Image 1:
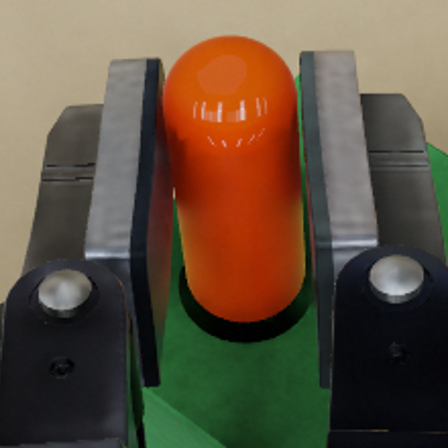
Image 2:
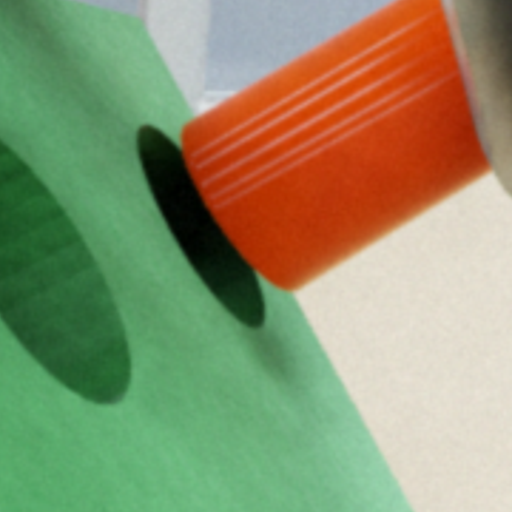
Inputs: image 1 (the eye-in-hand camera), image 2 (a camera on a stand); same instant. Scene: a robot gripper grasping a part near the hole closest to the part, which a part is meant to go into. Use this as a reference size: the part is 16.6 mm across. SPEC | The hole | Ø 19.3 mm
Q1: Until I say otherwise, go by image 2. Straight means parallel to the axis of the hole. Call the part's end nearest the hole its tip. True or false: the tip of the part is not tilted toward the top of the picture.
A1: True
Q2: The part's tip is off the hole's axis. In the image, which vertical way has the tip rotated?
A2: Down
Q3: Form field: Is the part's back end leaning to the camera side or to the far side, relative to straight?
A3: The back end leans 2° to the camera side.
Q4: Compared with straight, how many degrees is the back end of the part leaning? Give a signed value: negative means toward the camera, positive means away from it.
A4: -2°
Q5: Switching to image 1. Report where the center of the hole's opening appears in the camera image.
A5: (246, 282)
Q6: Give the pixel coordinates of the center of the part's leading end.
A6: (245, 269)
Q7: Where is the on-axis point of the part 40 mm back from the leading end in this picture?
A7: (230, 109)
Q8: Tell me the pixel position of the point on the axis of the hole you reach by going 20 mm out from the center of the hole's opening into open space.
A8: (241, 201)
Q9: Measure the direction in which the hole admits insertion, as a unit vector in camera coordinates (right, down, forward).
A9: [0.04, 0.64, 0.77]
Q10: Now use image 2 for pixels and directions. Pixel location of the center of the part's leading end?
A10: (238, 210)
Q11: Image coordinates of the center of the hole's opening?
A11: (203, 227)
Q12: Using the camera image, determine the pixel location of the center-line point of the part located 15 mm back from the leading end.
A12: (391, 118)
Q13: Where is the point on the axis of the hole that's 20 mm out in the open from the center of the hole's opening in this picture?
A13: (416, 117)
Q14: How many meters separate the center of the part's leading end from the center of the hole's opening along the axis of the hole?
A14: 0.0032 m
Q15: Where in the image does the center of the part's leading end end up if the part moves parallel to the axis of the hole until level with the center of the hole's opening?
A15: (204, 228)
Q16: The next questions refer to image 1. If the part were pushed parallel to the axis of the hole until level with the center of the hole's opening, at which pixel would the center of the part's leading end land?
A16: (246, 282)
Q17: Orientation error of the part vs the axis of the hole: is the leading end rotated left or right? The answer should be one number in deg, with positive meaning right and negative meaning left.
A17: 1
